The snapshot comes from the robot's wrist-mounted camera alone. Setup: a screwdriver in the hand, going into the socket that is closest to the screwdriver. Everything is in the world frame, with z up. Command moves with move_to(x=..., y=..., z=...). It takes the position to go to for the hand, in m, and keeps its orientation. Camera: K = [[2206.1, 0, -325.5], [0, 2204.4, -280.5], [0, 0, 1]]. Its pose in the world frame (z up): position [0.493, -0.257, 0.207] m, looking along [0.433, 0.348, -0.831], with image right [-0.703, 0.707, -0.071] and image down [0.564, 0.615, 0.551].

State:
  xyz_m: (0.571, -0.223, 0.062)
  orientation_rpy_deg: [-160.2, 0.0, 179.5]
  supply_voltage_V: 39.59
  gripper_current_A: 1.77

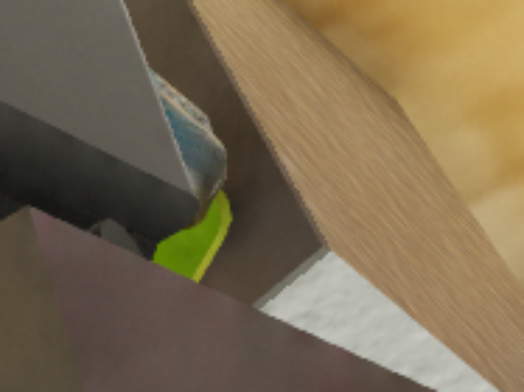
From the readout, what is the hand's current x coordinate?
0.571 m

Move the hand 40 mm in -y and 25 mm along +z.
move_to(x=0.571, y=-0.263, z=0.087)
